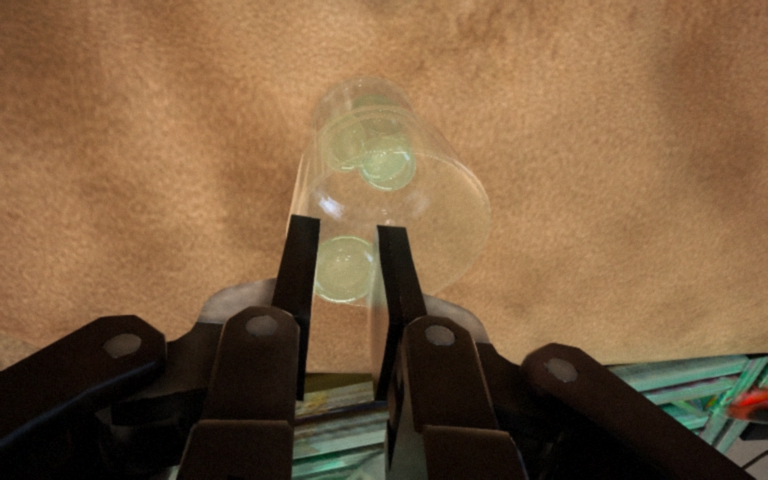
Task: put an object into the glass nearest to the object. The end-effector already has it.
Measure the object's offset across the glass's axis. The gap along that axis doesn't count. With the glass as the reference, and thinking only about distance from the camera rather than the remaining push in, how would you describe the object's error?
Further from the camera than the target
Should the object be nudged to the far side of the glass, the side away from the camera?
No
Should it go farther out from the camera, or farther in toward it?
Farther in toward the camera, 3 mm.
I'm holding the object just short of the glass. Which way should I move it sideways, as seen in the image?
Right.
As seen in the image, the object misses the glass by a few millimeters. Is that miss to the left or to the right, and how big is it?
To the left, 13 mm
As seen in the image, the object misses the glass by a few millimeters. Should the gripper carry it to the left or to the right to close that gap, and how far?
To the right, 13 mm
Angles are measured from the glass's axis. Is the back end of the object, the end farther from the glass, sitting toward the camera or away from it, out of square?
Toward the camera
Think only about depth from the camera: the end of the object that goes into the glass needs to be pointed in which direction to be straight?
Toward the camera
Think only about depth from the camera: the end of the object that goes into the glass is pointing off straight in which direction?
Away from the camera
